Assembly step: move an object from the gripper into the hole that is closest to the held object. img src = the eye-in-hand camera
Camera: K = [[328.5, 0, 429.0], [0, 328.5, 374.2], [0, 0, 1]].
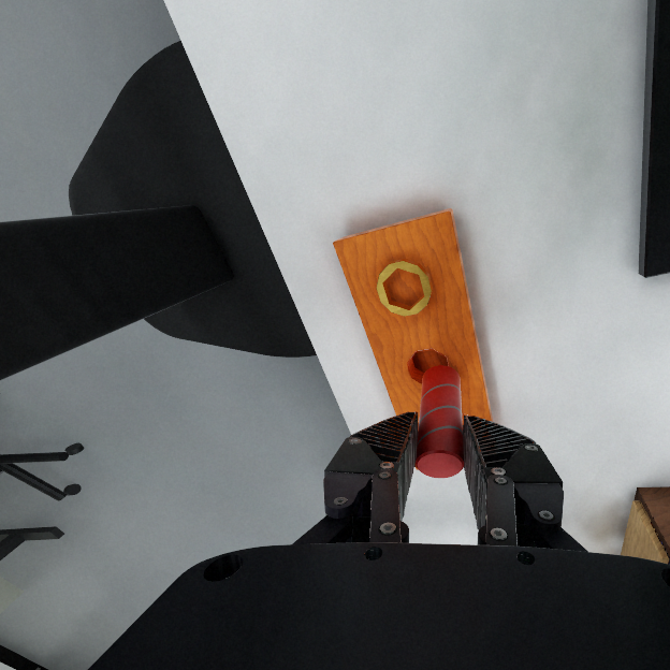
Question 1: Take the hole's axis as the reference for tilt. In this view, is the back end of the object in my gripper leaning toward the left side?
No
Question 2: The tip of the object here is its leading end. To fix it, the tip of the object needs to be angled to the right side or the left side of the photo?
It needs to be angled to the right side.
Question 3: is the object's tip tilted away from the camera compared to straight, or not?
no
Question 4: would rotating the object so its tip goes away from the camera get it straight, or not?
yes
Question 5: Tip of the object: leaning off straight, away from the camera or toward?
Toward
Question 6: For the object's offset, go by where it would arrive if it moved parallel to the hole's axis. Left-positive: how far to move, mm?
9 mm
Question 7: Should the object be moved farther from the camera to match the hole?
No
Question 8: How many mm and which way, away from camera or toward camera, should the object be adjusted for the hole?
3 mm toward the camera.
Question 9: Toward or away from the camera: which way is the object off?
Away from the camera
